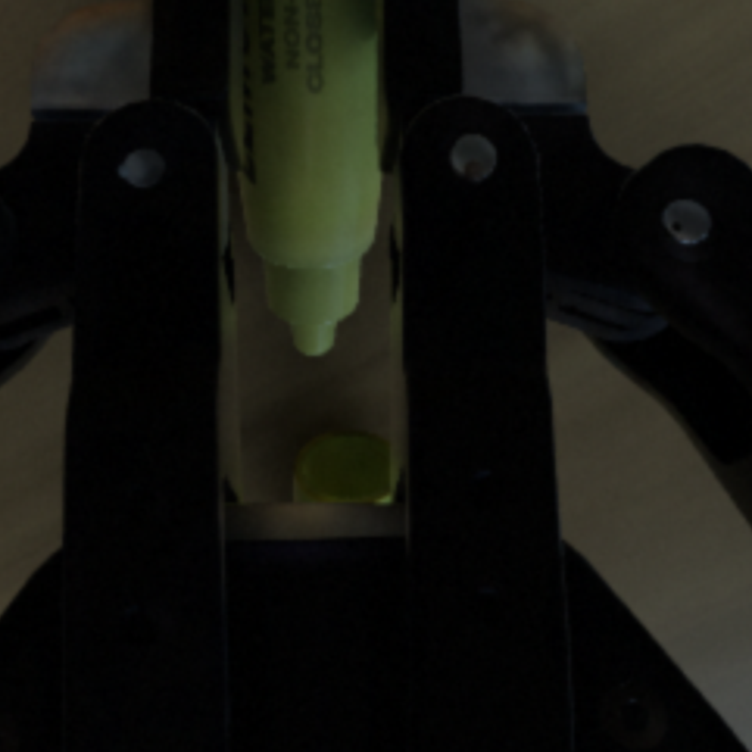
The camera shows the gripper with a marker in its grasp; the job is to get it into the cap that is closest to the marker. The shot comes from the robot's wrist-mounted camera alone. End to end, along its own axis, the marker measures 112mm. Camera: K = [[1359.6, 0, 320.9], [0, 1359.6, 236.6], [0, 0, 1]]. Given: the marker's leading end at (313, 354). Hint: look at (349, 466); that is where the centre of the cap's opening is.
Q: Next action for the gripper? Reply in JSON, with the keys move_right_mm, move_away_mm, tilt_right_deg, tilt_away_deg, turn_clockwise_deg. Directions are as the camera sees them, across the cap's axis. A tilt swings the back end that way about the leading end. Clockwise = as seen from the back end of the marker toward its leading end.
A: {"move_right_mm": 4.5, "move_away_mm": 0.2, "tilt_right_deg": -1, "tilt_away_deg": -1, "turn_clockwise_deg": 0}

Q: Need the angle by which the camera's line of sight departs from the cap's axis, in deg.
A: 46.7°

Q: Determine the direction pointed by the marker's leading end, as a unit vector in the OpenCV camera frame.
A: [0.01, 0.84, 0.55]

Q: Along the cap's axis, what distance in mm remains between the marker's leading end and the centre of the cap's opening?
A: 20.4 mm

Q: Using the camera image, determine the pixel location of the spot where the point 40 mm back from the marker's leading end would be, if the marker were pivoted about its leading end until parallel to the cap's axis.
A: (304, 86)

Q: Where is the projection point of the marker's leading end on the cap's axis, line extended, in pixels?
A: (347, 353)

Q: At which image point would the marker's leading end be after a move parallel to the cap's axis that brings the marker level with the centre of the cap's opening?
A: (317, 467)
